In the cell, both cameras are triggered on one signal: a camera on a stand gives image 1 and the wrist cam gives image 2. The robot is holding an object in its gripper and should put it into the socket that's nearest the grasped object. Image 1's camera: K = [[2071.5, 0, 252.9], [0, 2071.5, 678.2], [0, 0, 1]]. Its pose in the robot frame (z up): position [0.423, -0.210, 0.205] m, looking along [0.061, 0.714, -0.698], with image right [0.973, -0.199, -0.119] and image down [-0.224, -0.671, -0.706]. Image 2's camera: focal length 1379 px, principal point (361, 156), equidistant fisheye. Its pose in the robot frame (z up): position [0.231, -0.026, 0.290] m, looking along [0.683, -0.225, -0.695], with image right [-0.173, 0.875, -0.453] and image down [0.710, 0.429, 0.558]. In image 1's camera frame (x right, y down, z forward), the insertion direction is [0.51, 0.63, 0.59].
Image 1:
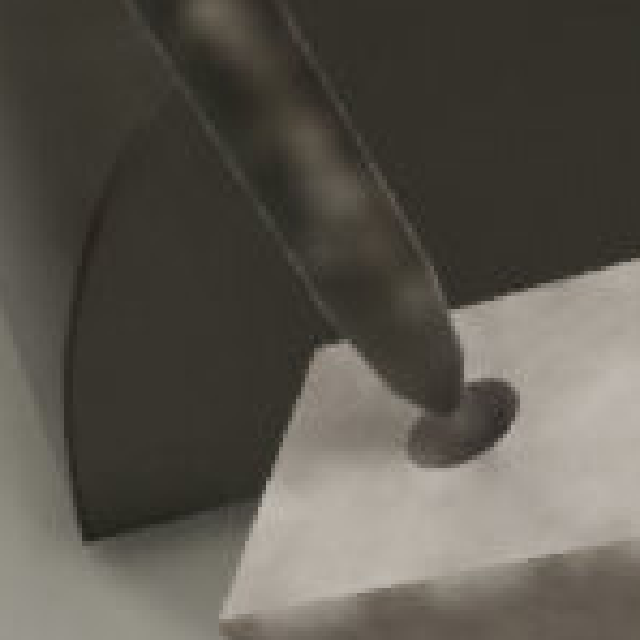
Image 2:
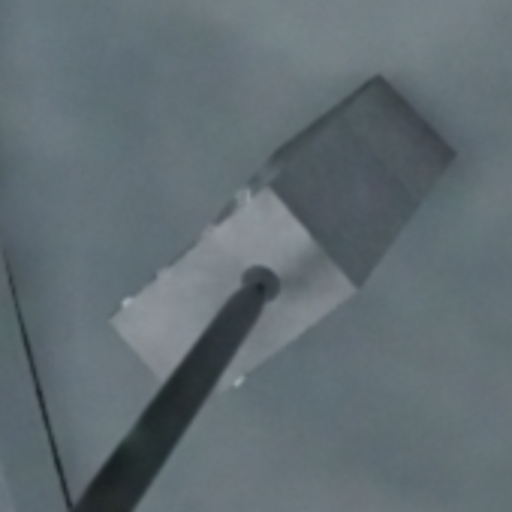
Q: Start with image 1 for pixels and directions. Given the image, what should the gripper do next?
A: Swing the object's tail end 3° toward the camera, pivoting on its leading end. Then guide it straight in.
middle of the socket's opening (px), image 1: (462, 424)
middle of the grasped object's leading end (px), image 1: (451, 410)
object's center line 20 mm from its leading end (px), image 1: (312, 179)
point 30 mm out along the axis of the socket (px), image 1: (243, 82)
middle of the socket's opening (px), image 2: (260, 284)
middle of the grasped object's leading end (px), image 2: (259, 286)
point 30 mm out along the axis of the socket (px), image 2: (209, 340)
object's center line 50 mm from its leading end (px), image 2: (180, 399)
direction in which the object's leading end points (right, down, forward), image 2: [0.21, -0.32, 0.92]
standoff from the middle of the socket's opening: 1.4 mm
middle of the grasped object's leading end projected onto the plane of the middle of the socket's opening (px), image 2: (261, 283)
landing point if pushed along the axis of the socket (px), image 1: (460, 424)
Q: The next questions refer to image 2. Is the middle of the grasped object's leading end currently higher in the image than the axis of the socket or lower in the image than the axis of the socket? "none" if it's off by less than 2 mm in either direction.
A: none
